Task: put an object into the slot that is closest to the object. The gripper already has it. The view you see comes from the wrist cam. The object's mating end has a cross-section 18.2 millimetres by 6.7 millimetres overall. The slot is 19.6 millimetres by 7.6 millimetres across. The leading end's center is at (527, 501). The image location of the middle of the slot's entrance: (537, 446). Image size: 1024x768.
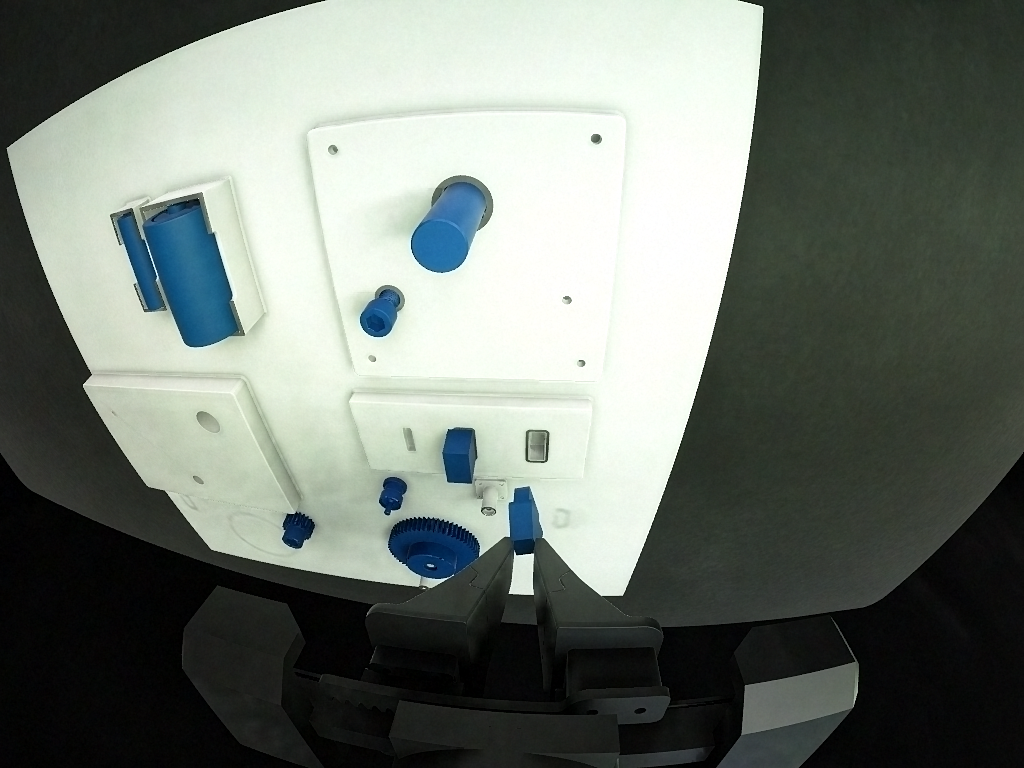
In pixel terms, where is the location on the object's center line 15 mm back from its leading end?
(525, 527)

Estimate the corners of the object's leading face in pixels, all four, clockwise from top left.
(514, 488), (529, 486), (539, 514), (524, 516)

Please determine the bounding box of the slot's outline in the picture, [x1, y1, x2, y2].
[529, 432, 545, 460]

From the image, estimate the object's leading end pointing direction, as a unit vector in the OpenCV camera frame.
[0.06, -0.51, 0.86]

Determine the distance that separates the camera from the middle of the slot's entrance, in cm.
22.6 cm

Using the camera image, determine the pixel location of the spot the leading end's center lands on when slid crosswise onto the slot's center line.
(535, 501)

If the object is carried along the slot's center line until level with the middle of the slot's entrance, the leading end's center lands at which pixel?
(529, 446)

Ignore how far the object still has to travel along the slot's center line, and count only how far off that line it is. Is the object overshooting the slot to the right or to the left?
left

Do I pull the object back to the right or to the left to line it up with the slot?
right

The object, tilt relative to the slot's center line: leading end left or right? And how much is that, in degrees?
0 degrees

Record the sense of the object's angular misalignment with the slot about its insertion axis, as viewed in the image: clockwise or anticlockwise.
anticlockwise

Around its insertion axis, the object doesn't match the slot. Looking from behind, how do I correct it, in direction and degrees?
Clockwise by 15°

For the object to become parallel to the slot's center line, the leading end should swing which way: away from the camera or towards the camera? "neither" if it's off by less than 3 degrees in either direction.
Towards

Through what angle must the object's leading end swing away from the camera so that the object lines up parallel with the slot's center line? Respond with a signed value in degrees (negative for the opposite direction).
-8
